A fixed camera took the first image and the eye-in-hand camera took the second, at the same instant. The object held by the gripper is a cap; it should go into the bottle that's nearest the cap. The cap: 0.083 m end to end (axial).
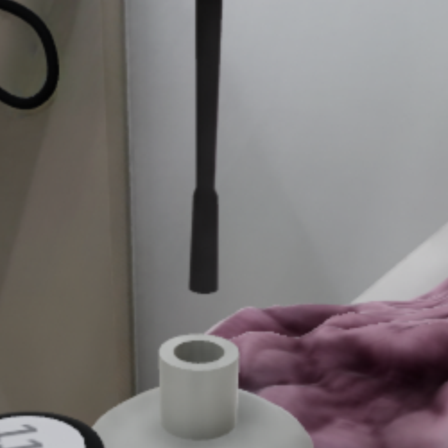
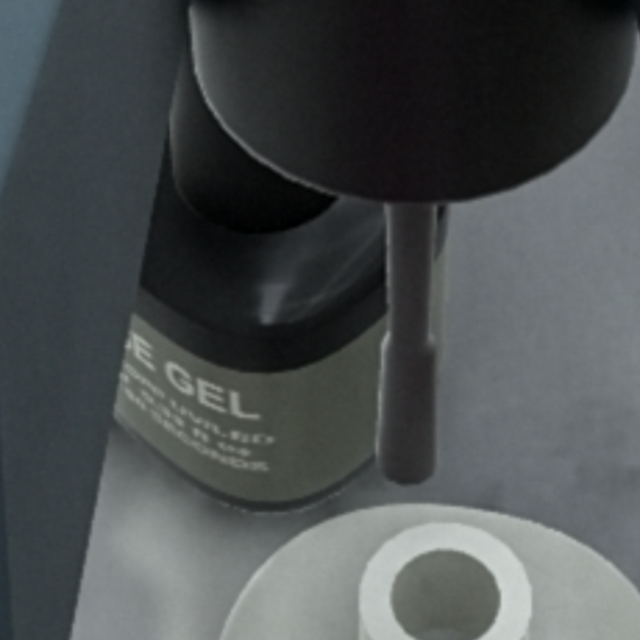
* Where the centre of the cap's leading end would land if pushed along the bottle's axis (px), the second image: (405, 553)
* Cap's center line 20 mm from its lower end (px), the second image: (410, 261)
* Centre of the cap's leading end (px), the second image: (407, 458)
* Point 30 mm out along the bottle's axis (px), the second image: (459, 321)
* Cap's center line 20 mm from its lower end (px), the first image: (206, 128)
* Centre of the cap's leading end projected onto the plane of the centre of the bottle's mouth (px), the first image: (202, 365)
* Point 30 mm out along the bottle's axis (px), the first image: (201, 128)
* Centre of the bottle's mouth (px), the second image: (445, 598)
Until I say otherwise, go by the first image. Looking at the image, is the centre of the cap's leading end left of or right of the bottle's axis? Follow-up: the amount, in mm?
1 mm right
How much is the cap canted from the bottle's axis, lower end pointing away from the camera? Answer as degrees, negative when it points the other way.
0.1
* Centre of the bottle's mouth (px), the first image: (199, 351)
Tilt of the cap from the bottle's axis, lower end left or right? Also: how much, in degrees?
0.3 degrees left
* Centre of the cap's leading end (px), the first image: (203, 287)
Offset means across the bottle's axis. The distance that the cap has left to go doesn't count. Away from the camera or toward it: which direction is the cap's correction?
Away from the camera.
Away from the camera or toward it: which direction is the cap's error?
Toward the camera.
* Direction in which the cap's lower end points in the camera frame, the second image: [0.00, 0.70, 0.71]
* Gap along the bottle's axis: 11 mm
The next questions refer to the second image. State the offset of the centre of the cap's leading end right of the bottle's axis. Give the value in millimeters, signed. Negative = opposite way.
-3
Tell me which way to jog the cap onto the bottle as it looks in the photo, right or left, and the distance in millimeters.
Right, 3 millimeters
